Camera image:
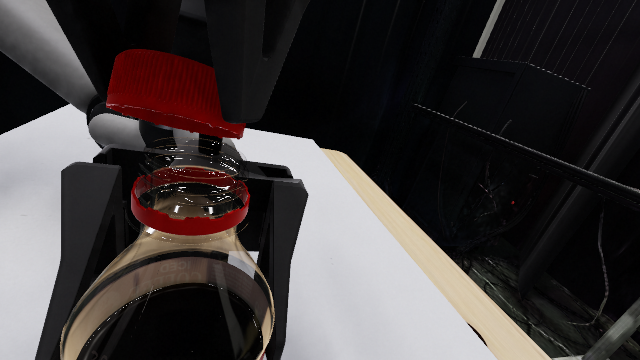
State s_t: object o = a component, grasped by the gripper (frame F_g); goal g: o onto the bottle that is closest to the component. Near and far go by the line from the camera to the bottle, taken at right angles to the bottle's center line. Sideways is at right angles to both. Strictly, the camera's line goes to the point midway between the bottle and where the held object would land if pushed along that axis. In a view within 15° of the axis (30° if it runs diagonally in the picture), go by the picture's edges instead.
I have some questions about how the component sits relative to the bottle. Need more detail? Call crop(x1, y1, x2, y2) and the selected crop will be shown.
crop(80, 10, 350, 280)
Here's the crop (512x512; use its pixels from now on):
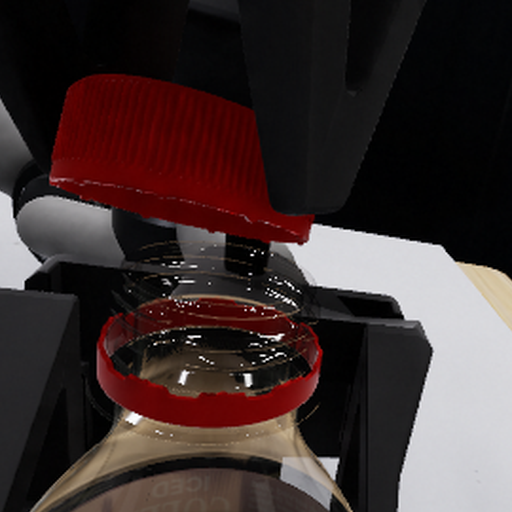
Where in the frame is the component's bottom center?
(191, 219)
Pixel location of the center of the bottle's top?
(226, 270)
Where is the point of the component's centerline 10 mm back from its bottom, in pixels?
(205, 144)
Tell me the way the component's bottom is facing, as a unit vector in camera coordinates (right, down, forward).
[-0.18, 0.98, -0.01]
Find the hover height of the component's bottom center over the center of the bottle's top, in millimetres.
7
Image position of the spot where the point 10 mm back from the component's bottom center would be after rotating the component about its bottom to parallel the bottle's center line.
(196, 141)
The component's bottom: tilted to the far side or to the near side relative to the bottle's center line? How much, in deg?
22.9° to the near side
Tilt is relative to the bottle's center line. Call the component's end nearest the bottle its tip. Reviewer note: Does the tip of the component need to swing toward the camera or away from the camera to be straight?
The tip needs to swing 22.9° away from the camera.
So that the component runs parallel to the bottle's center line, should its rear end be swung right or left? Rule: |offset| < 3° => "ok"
left
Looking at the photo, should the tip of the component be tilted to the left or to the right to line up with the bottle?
To the right.
